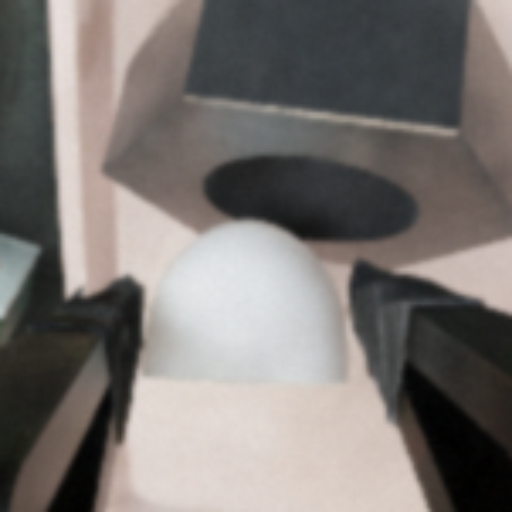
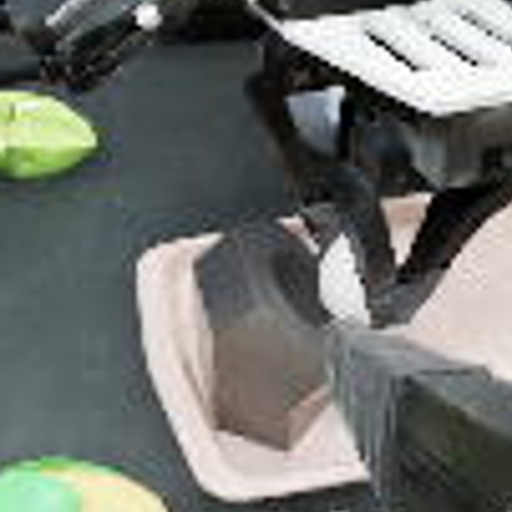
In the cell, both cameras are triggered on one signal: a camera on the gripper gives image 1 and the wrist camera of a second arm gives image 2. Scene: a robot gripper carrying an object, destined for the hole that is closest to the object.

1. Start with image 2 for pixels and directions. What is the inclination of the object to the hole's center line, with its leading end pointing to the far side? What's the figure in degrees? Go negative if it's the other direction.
-12

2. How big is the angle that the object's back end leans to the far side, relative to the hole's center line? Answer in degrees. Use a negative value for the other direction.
12

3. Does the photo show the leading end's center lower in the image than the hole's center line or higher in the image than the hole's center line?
Lower

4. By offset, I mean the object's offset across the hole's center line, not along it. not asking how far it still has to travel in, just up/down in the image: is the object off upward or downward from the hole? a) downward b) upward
a

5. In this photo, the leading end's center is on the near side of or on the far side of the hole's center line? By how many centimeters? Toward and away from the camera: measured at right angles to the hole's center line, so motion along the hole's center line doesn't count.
Near side, 0.5 cm
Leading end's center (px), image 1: (248, 221)
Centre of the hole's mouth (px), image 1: (307, 204)
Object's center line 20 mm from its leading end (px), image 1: (245, 325)
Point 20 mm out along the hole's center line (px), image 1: (291, 305)
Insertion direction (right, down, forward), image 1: [0.18, -0.93, 0.33]
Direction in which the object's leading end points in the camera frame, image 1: [0.03, -0.98, 0.18]
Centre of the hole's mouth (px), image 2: (308, 291)
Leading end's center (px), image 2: (328, 309)
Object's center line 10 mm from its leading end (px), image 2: (349, 293)
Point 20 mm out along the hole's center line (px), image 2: (345, 262)
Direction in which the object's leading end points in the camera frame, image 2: [-0.71, 0.62, 0.33]
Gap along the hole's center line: 0.4 cm
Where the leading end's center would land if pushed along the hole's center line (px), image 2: (320, 315)
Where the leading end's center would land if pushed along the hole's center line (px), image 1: (251, 201)
